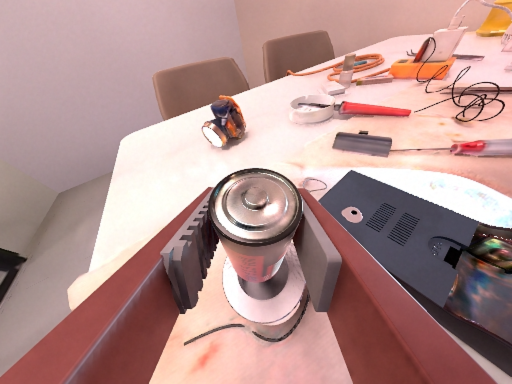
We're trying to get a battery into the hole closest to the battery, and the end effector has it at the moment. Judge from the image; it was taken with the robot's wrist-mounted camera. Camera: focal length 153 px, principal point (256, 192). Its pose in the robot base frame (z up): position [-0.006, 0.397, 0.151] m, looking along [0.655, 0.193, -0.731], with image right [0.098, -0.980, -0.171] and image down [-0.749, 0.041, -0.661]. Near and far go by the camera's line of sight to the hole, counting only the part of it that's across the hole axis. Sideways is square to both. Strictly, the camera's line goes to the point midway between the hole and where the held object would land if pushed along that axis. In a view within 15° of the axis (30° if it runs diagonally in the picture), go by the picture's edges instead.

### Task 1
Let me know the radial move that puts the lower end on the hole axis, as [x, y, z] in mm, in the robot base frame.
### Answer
[-4.9, -2.2, 0.0]
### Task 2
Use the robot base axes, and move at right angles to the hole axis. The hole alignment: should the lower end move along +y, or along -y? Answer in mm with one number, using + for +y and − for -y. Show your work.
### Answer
Move right ≈ -0.7 mm, along [0.52, -0.86, 0.00]
Move farther from the camera ≈ -5.4 mm, along [0.86, 0.52, 0.00]
y: -0.7 × -0.86 + -5.4 × 0.52 = -2.2 mm
So: -2.2
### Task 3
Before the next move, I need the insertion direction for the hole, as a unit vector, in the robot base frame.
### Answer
[0.00, 0.00, -1.00]
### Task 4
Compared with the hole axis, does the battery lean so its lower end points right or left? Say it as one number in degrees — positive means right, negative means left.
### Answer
-7
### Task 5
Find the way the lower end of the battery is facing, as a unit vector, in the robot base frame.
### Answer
[0.03, 0.17, -0.99]
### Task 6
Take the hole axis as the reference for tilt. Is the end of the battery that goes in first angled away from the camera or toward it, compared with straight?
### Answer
away
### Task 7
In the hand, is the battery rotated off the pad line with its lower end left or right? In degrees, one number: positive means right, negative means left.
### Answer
0
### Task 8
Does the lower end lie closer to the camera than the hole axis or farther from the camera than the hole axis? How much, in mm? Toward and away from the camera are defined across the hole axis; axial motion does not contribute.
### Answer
5.4 mm farther
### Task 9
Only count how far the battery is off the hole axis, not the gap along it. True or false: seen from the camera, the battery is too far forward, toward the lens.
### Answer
False
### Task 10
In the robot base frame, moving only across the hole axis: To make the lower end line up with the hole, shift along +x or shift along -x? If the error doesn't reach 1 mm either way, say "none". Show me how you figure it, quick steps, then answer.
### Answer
Move right ≈ -0.7 mm, along [0.52, -0.86, 0.00]
Move farther from the camera ≈ -5.4 mm, along [0.86, 0.52, 0.00]
x: -0.7 × 0.52 + -5.4 × 0.86 = -5.0 mm
So: -x
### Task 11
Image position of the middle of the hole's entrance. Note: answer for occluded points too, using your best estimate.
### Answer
(262, 268)
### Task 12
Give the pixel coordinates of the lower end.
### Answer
(256, 253)
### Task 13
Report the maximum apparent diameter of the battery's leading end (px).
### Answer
53
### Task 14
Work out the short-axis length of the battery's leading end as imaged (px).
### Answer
50
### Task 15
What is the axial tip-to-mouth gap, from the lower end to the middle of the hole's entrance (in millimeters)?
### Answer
13.2
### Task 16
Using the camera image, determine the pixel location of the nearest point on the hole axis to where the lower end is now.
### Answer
(259, 262)
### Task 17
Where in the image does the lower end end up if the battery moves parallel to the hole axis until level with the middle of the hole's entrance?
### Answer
(259, 260)
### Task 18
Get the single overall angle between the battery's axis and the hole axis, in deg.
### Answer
10
